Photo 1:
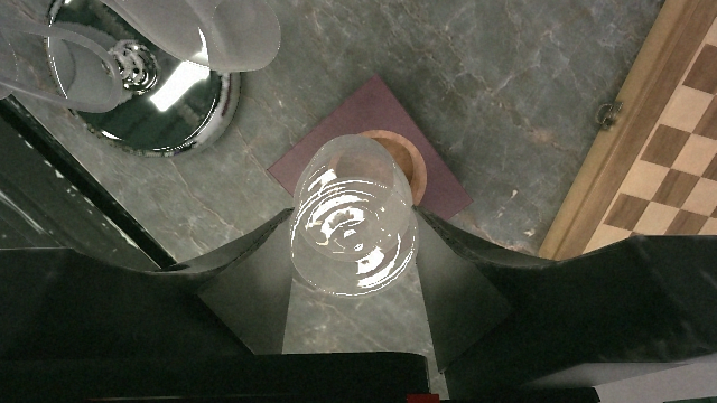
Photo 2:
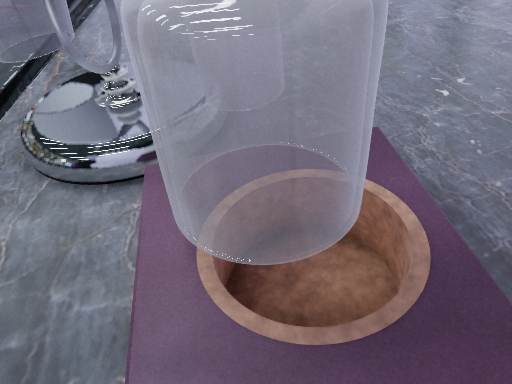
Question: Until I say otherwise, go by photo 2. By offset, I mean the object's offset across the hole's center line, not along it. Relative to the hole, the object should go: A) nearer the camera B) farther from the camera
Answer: A

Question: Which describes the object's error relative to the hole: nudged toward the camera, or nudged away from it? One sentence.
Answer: It's nudged away from the camera.

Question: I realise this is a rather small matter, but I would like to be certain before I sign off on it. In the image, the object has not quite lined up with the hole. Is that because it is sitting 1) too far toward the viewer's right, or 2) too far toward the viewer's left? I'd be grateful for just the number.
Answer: 2

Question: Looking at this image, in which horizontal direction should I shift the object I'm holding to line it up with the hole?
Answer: To the right.

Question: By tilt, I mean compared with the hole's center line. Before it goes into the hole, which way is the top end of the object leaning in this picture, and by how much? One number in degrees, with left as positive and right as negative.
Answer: -1.6°

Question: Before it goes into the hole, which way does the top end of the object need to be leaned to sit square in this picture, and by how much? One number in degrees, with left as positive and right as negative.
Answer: 1.6°

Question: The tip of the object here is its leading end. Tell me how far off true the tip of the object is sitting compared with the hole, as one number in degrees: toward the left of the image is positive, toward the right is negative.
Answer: 1.6°
